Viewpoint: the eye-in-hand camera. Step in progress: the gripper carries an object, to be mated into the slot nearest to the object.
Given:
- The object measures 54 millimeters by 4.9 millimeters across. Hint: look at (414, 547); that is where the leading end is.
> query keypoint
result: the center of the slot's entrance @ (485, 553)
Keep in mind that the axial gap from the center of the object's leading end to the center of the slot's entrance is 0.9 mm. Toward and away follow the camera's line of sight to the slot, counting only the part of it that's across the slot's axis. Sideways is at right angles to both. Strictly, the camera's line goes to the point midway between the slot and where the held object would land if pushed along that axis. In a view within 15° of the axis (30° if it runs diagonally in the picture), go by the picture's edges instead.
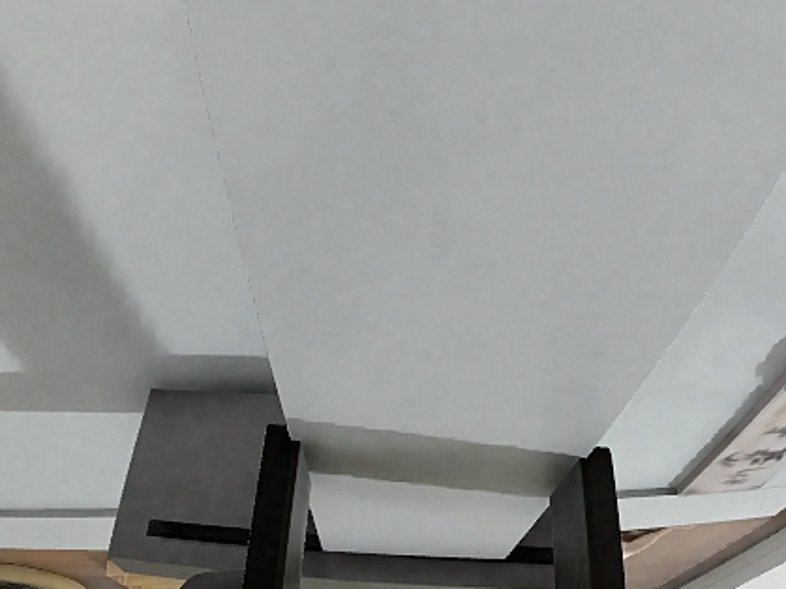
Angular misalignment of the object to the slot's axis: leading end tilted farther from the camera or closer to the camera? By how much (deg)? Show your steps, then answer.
If it were straight, the object would be seen about 20° from end-on
It's seen about 16° from end-on
Its back end leans 20 - 16 = 4° closer to the camera, so its leading end points farther from the camera
Answer: farther, 4°
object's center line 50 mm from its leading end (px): (430, 487)
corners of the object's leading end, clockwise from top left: (324, 534), (504, 543), (504, 559), (323, 550)
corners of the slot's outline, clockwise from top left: (394, 539), (571, 548), (572, 565), (393, 557)
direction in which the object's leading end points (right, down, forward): [0.00, 0.41, 0.91]
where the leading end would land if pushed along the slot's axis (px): (414, 548)
